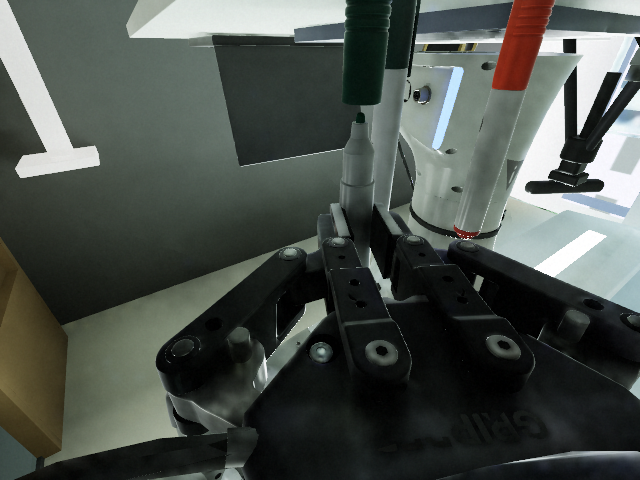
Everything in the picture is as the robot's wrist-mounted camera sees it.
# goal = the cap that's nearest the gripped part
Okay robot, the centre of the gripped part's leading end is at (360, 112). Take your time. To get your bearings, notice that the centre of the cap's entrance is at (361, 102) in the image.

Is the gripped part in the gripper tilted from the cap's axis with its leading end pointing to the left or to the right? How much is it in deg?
1° left
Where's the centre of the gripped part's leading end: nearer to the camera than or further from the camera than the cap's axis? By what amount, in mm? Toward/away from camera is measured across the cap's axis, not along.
Hard to tell from this view: somewhere between 7 mm nearer and 4 mm further. A closer look or another angle would help.
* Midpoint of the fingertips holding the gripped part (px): (354, 220)
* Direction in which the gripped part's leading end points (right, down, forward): [-0.02, -0.84, -0.53]
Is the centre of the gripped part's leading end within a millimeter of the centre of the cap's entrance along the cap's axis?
No
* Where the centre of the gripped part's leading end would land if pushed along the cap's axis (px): (361, 101)
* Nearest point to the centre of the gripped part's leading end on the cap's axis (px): (360, 113)
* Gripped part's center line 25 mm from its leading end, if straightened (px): (357, 169)
